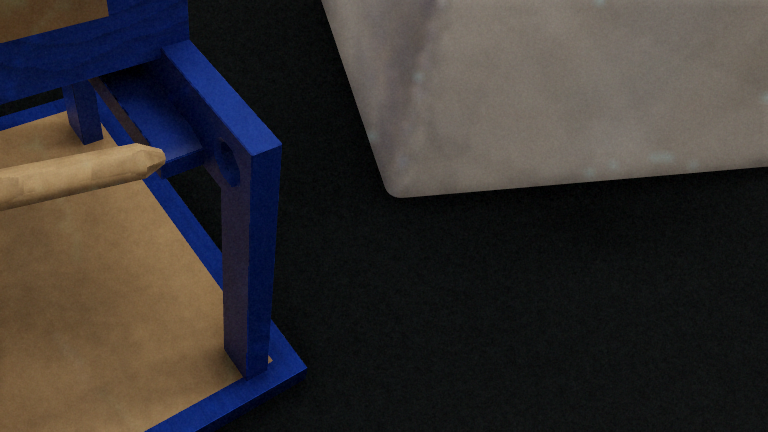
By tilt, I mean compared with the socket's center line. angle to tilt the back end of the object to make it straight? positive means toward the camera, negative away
-10.1°
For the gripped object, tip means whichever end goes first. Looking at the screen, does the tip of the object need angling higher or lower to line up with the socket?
Higher
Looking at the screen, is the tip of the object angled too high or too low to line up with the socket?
Too low
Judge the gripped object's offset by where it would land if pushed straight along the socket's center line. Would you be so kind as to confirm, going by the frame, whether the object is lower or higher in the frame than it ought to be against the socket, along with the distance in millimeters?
Higher, 6 mm
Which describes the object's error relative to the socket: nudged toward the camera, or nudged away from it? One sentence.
It's nudged away from the camera.
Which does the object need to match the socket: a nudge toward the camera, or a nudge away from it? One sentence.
It needs a nudge toward the camera.
